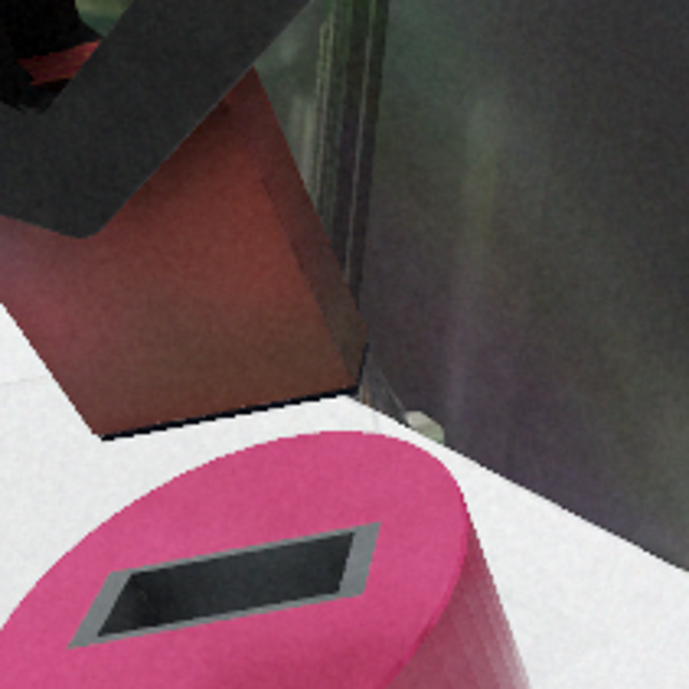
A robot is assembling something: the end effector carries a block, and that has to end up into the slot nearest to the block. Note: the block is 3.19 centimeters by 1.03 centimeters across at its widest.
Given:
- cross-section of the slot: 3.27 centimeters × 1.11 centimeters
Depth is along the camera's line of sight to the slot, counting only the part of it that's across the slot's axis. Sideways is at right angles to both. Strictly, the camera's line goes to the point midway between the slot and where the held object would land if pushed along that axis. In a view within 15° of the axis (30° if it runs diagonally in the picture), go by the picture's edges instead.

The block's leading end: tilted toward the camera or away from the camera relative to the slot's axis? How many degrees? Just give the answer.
Away, 5 degrees

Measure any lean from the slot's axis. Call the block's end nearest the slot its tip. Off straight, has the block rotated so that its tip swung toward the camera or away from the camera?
Away from the camera

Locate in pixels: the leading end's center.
[240, 391]

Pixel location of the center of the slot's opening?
[230, 582]

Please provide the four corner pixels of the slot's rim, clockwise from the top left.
[130, 573], [355, 531], [338, 592], [96, 637]

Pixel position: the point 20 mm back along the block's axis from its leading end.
[166, 258]

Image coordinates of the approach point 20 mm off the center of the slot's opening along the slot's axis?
[167, 470]

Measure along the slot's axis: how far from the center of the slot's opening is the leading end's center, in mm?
28 mm

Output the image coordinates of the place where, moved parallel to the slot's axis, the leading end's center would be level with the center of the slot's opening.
[317, 554]
